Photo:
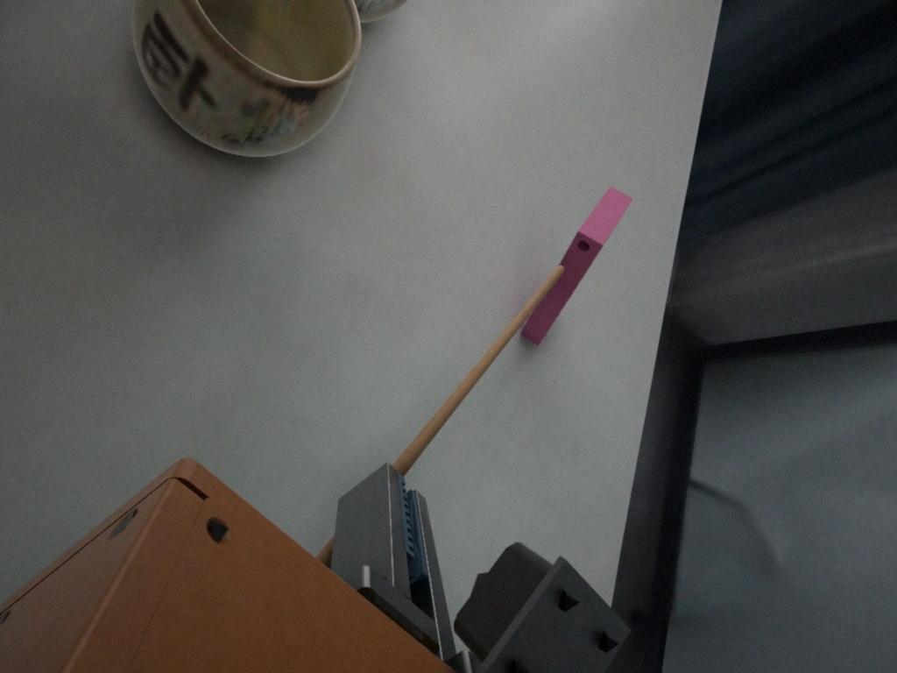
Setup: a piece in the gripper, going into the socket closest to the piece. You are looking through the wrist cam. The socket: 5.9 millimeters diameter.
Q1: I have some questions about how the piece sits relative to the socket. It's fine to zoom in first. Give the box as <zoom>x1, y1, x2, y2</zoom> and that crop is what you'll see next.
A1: <zoom>520, 210, 620, 310</zoom>
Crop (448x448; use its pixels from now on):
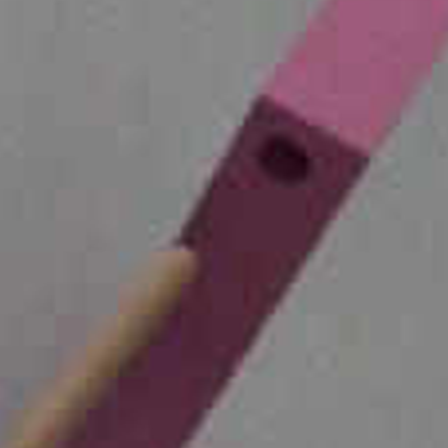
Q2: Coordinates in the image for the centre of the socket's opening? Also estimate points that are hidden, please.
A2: (283, 161)
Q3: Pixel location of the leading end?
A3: (186, 255)
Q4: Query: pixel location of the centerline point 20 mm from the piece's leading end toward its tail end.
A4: (81, 386)
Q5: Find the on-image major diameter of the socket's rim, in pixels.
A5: 57 px
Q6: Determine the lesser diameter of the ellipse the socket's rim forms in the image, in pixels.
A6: 44 px
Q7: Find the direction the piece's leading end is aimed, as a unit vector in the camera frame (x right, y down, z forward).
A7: [0.61, -0.70, 0.37]
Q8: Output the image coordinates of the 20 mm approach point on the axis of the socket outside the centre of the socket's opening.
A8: (208, 270)
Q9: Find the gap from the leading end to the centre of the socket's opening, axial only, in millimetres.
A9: 17 mm
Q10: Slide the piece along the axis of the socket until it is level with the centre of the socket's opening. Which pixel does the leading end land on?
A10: (250, 165)
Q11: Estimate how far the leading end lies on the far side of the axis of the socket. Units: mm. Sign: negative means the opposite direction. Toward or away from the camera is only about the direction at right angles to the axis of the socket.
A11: 3
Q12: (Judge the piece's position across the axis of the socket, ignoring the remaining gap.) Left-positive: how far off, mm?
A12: 3 mm
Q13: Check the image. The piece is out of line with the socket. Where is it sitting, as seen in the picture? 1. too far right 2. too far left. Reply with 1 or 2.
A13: 2
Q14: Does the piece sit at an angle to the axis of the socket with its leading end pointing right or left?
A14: right
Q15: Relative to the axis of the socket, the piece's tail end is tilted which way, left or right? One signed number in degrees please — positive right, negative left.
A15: -3
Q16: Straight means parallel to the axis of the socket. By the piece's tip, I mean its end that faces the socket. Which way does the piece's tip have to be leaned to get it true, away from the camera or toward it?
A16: Away
